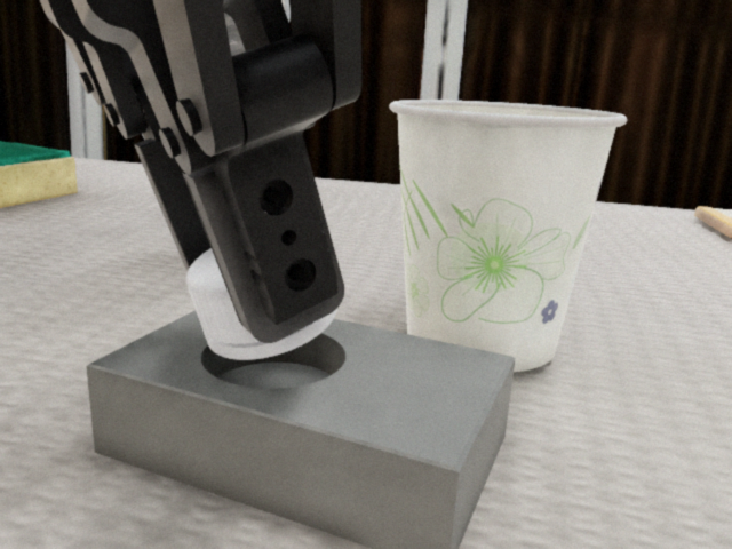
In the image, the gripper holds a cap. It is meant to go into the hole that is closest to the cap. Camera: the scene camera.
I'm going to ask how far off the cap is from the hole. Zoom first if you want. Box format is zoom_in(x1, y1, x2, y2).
zoom_in(190, 190, 430, 430)
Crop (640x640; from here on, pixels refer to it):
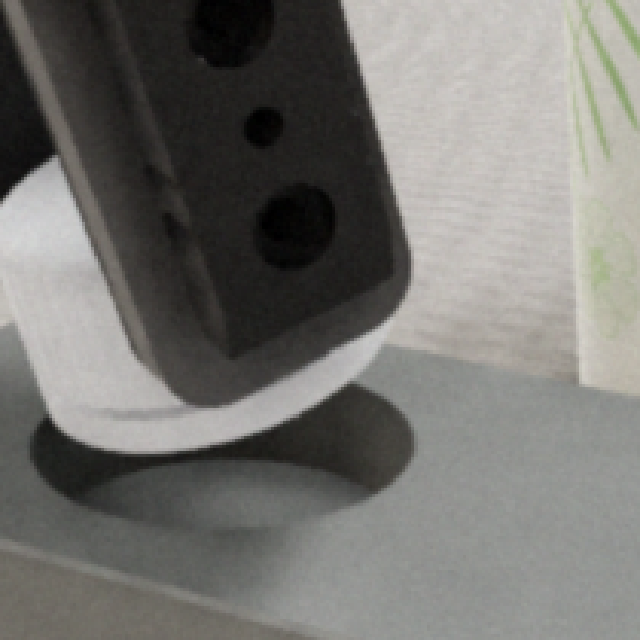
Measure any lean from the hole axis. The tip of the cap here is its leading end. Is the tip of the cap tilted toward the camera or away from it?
away
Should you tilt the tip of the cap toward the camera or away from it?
toward
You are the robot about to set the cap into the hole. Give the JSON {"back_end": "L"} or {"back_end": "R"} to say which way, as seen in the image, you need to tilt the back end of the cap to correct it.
{"back_end": "R"}
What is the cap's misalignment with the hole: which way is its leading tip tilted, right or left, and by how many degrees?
Right, 16 degrees
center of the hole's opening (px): (225, 437)
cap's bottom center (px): (221, 348)
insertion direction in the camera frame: [-0.05, 0.95, 0.31]
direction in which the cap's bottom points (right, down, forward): [0.20, 0.87, 0.45]
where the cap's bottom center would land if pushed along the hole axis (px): (220, 437)
